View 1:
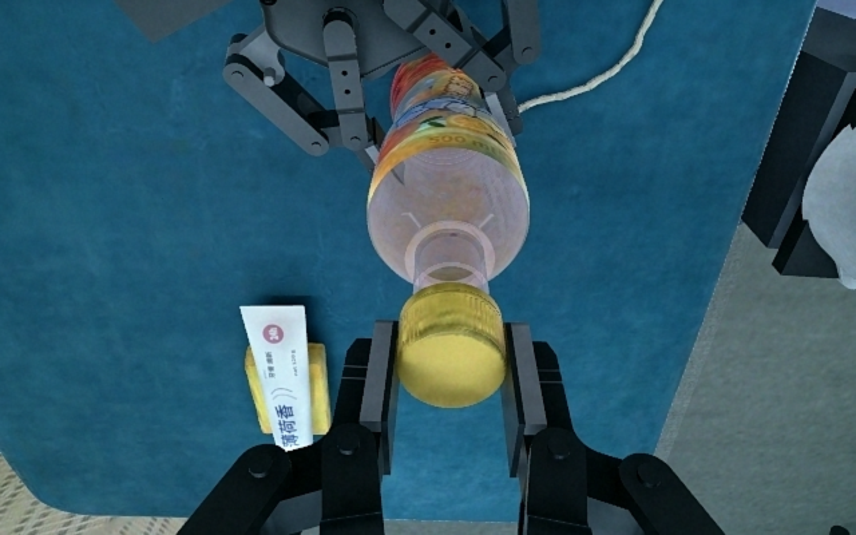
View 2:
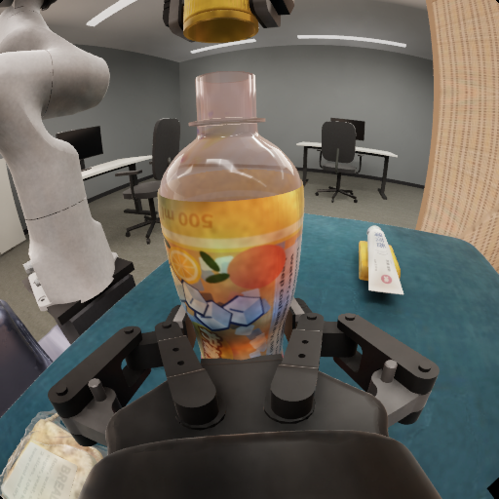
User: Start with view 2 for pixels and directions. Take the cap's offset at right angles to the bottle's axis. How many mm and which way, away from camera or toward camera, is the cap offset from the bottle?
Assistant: 4.1 mm toward the camera.

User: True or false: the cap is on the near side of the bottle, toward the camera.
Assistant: True

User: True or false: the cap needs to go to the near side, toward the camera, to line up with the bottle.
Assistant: False

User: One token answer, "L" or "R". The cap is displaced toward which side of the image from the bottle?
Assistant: L
